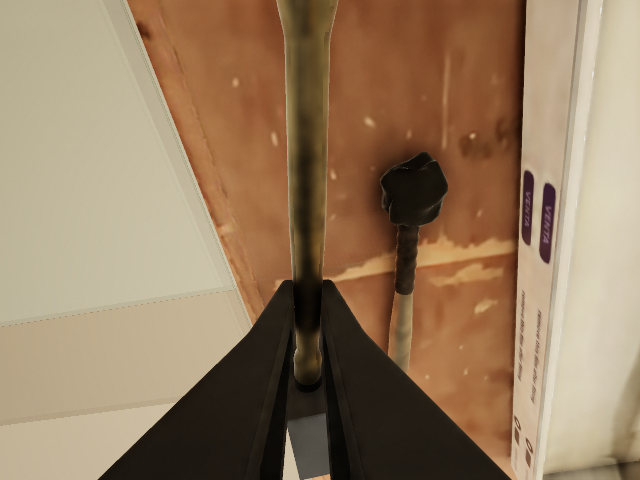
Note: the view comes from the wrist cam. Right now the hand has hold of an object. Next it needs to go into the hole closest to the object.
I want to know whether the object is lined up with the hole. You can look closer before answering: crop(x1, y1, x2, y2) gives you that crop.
crop(250, 280, 360, 390)
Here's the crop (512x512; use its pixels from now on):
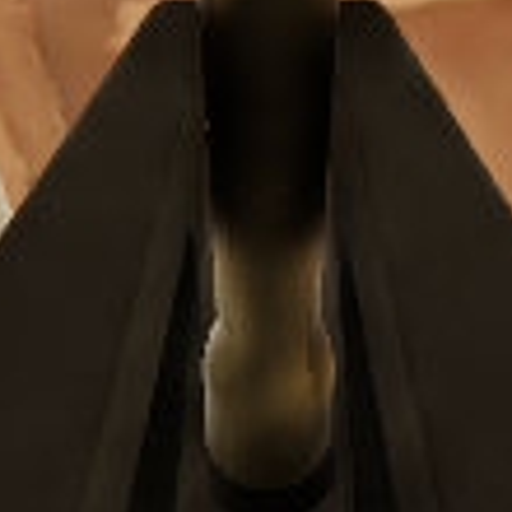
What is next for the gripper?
Tilt the object's rear end 6° left and 4° farther from the camera, pivoting on its leading end. Then slide it straight in.
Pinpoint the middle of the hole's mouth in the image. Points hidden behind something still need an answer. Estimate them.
[271, 464]
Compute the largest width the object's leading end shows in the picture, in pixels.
124 px
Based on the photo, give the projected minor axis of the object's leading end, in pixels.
108 px
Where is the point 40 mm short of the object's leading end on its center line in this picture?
[268, 60]
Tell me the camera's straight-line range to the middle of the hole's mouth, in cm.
13.7 cm
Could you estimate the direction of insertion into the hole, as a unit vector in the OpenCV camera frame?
[0.09, 0.87, 0.49]
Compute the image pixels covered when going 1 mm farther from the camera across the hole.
10.4
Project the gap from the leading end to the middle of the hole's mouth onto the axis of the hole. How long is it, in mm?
2.7 mm
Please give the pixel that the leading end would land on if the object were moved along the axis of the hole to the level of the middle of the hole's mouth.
[272, 460]
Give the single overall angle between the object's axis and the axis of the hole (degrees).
7°
